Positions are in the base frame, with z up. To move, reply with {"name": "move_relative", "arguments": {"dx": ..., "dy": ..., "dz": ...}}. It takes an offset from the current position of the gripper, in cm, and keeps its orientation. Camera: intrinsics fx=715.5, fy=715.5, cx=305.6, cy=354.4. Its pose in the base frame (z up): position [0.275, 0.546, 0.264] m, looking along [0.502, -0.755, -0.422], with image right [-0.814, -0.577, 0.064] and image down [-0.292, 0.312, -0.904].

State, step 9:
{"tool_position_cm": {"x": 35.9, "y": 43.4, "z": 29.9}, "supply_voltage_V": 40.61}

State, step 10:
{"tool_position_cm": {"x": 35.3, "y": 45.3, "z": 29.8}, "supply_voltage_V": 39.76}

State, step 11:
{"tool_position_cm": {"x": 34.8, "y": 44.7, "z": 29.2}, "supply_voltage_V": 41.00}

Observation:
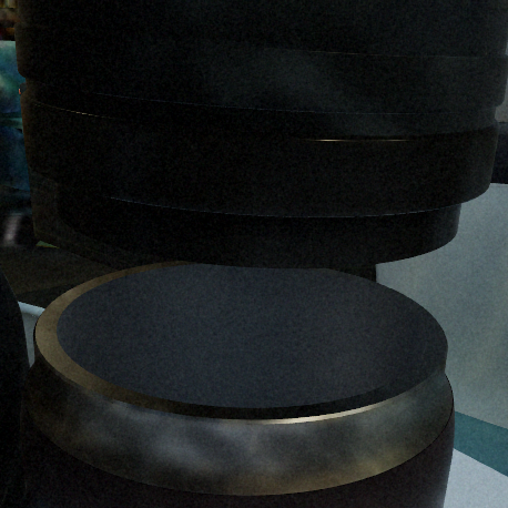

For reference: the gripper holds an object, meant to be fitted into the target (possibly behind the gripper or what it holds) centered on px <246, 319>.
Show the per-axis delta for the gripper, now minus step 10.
{"x": -0.5, "y": -0.6, "z": -0.6}

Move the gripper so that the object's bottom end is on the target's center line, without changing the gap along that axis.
{"name": "move_relative", "arguments": {"dx": 0.3, "dy": 0.0, "dz": 0.0}}

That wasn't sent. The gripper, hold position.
{"name": "move_relative", "arguments": {"dx": 0.0, "dy": 0.0, "dz": 0.0}}
